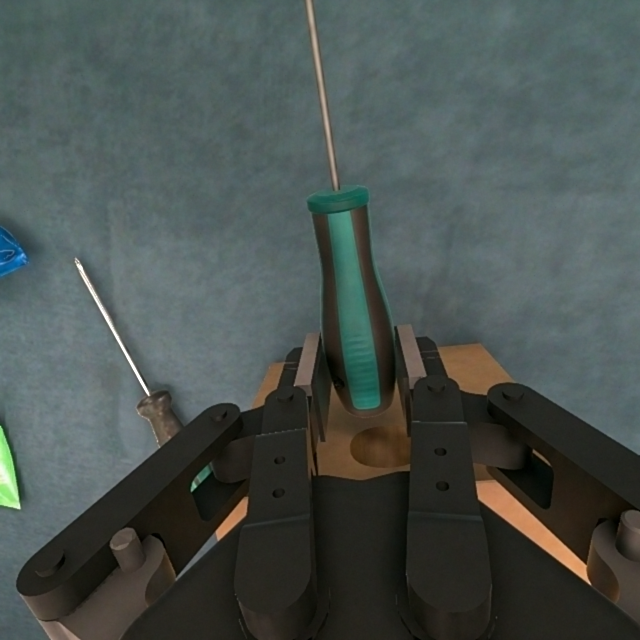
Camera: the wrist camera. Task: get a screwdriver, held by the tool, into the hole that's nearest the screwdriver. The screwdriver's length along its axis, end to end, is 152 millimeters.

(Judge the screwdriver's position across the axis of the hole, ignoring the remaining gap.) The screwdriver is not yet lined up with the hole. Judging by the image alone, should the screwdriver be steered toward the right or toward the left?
Toward the right
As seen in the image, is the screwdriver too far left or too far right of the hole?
Too far left
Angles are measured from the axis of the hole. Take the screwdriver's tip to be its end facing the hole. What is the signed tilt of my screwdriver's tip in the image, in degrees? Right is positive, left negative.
1.6°
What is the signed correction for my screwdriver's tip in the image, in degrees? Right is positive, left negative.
-1.6°
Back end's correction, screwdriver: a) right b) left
a
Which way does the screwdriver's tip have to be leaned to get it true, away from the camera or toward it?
Toward
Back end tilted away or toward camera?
toward
